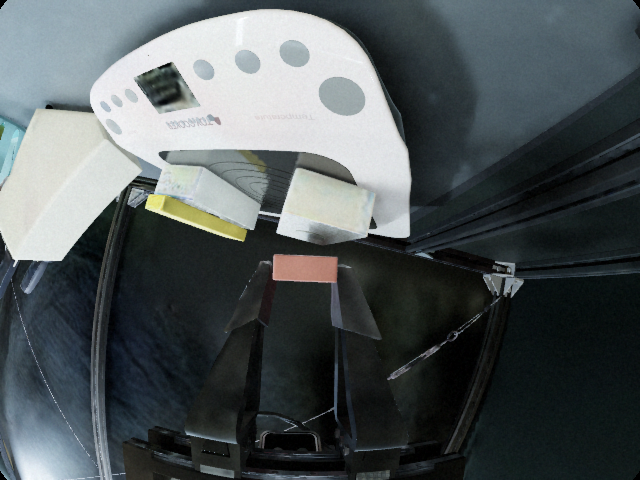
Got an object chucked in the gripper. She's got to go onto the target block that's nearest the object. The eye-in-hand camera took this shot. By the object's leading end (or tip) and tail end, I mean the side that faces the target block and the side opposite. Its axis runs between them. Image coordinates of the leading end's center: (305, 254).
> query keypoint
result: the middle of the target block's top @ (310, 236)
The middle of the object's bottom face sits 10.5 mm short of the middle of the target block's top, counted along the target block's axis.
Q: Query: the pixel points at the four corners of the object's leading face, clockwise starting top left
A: (273, 252), (338, 255), (324, 256), (287, 254)
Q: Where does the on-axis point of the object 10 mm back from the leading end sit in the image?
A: (305, 274)
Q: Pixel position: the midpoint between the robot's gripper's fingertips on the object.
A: (305, 259)
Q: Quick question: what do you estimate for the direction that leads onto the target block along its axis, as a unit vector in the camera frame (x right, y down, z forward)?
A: [0.24, -0.96, 0.13]
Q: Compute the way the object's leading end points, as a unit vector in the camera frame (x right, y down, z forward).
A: [0.04, -1.00, 0.06]
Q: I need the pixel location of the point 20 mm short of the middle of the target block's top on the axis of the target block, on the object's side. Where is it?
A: (301, 272)
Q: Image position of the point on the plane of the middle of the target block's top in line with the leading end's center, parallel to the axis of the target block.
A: (310, 235)
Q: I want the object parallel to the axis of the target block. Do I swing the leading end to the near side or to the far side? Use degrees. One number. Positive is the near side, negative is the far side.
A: -3
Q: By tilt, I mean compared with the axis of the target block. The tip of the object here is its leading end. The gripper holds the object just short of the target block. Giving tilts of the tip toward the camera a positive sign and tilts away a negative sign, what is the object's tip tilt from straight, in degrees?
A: +3°
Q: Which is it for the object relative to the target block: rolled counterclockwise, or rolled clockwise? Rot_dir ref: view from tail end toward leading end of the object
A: Counterclockwise
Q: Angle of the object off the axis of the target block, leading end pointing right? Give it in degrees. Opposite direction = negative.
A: -12
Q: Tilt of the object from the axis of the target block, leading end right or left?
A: Left
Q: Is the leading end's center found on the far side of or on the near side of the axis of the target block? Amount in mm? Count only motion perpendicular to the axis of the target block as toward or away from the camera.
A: Can't tell exactly from this view: probably between 7 mm to the near side and 9 mm to the far side. A closer look or another angle would help.
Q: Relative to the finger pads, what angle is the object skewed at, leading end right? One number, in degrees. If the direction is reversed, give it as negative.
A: 0
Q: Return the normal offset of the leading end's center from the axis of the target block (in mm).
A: 2
